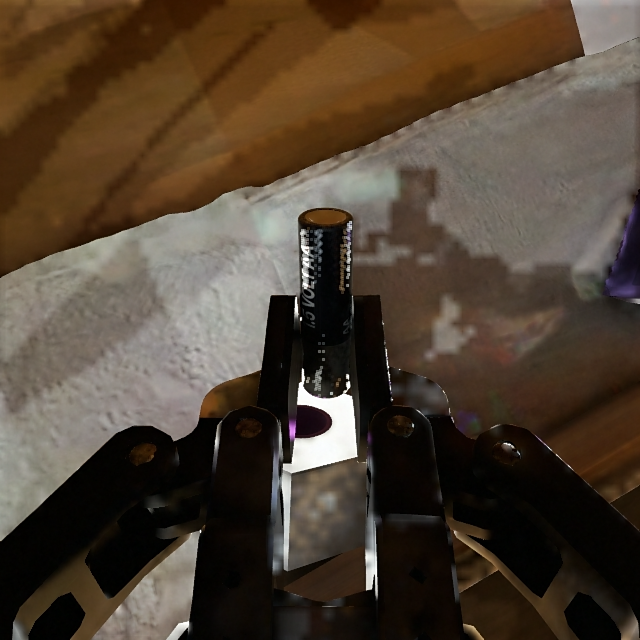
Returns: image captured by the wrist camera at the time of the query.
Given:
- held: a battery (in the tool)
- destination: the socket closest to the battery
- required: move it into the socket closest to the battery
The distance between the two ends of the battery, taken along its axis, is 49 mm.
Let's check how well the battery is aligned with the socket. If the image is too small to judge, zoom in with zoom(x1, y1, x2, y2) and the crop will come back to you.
zoom(200, 200, 560, 560)
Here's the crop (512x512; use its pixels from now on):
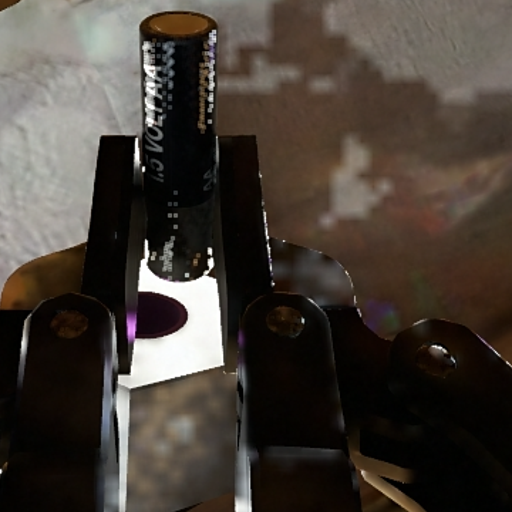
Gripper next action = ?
Swing the battery's tail end 11° further from the camera, pivoting on its leading end. Move the battery 6.8 mm to the left and 1.8 mm further from the camera. Then guide it straight in.
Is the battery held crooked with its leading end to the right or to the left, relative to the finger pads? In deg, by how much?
2° left
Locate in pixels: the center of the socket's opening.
[142, 313]
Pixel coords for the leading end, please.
[179, 266]
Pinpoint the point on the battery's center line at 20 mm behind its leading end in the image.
[182, 177]
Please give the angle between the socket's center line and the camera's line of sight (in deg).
61
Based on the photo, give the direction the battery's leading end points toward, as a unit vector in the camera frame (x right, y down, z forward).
[-0.02, 0.87, 0.50]
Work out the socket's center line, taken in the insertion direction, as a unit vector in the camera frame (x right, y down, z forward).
[-0.05, 0.94, 0.33]
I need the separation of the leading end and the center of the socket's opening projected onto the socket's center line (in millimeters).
11.7
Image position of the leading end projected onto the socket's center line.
[145, 260]
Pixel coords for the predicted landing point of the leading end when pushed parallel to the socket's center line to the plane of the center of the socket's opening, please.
[176, 319]
